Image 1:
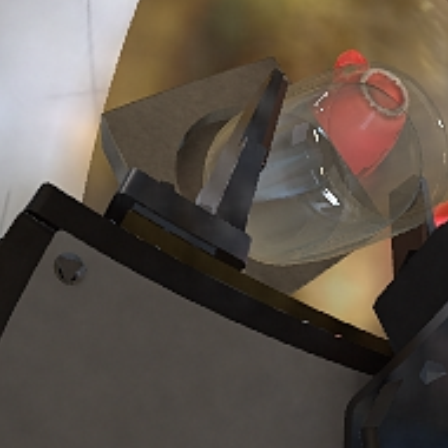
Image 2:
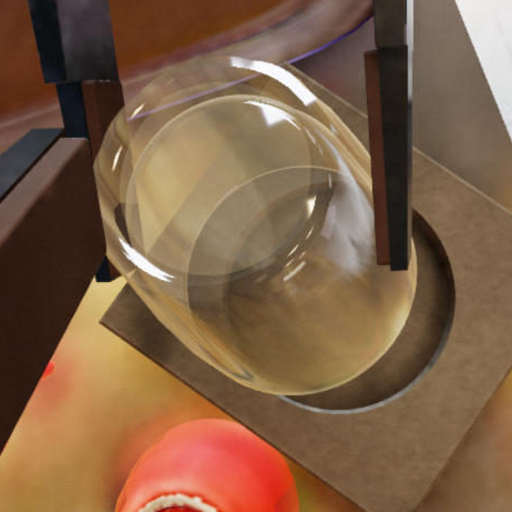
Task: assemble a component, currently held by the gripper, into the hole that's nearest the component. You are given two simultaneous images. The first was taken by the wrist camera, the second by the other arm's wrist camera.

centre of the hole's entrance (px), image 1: [252, 171]
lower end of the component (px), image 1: [280, 183]
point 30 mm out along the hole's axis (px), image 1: [271, 142]
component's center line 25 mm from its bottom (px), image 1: [307, 174]
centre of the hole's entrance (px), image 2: [338, 296]
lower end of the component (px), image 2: [295, 274]
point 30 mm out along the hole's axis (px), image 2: [340, 289]
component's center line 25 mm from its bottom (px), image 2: [275, 250]
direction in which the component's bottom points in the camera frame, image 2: [0.22, 0.25, 0.94]
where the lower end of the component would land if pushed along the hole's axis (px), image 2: [296, 277]
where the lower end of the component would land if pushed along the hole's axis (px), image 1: [272, 194]
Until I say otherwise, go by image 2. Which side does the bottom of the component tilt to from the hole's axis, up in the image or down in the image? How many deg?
10° down
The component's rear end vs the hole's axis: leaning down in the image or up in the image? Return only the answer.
up
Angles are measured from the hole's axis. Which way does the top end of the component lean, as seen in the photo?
Left
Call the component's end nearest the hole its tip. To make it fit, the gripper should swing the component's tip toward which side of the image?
Left
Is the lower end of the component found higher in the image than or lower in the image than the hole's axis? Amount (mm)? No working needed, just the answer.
6.0 mm higher
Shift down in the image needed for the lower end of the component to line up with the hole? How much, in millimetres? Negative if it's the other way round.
6.0
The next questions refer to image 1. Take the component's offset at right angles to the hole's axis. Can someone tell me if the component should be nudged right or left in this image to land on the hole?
It should be nudged left.
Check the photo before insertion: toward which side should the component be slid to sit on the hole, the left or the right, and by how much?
The left, 11.1 mm
